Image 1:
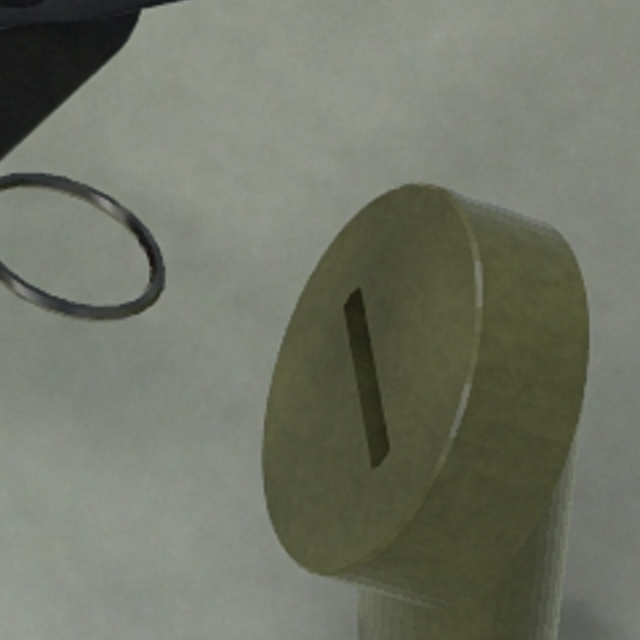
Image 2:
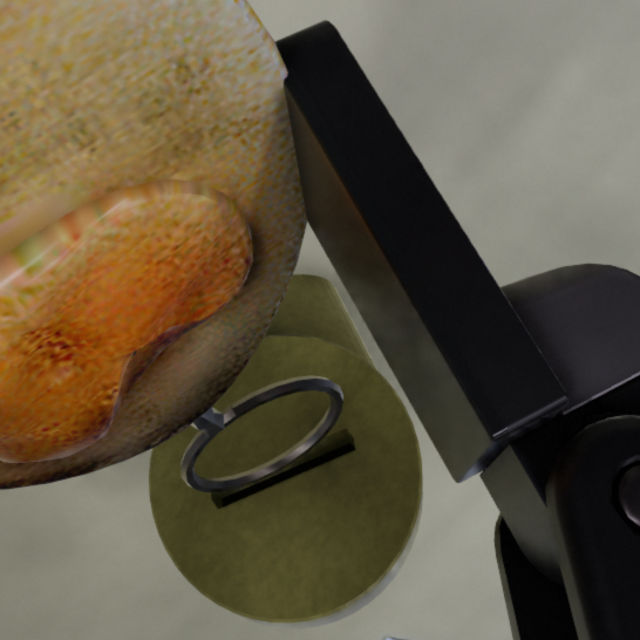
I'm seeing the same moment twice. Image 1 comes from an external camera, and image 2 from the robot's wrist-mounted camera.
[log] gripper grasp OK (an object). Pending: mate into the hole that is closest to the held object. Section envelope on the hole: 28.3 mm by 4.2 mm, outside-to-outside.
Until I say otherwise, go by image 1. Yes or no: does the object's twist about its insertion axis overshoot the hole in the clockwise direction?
No
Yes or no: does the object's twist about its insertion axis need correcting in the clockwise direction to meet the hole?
Yes
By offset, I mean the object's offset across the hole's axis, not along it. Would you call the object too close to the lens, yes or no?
Yes
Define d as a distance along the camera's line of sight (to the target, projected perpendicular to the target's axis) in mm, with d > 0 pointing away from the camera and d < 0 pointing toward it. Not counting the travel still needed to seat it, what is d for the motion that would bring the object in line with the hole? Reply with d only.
3.5
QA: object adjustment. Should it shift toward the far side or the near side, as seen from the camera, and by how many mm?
Far side, 3.5 mm
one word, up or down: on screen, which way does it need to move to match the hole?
down
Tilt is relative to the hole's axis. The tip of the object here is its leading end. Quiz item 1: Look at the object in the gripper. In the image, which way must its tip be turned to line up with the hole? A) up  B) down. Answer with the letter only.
B
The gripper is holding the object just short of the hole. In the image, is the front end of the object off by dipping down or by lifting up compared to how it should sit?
up
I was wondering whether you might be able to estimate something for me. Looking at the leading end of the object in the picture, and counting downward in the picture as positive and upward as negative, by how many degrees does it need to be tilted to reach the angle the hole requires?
+6.7°
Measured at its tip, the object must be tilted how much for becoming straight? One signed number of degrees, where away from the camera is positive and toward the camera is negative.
+4.9°
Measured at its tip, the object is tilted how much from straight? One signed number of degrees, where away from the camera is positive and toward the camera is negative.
-4.9°
